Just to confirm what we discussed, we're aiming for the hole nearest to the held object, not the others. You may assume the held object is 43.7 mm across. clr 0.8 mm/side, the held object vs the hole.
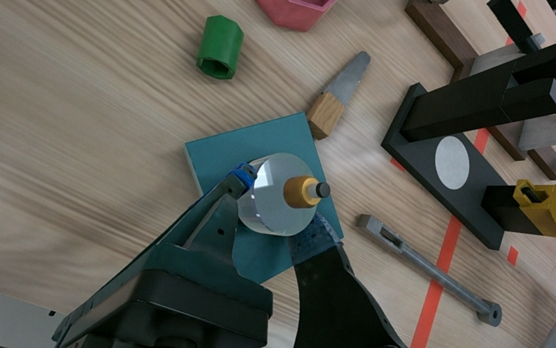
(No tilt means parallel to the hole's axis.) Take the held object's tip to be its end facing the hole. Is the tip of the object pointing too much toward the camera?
Yes
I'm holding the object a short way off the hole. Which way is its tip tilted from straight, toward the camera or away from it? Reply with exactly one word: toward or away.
toward
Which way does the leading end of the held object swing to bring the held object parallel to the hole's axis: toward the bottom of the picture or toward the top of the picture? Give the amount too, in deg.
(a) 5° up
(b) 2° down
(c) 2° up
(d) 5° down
a
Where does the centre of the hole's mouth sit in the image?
(262, 195)
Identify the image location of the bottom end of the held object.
(266, 195)
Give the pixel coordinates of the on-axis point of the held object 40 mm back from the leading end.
(312, 190)
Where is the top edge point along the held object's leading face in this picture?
(266, 159)
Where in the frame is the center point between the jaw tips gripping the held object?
(276, 186)
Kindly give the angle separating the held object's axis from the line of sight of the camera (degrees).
33°
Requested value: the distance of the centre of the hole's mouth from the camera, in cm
15.2 cm
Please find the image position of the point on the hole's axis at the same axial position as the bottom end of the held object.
(265, 195)
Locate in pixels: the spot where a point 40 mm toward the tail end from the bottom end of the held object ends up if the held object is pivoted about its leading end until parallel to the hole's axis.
(297, 197)
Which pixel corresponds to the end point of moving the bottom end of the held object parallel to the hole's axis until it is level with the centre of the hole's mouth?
(263, 195)
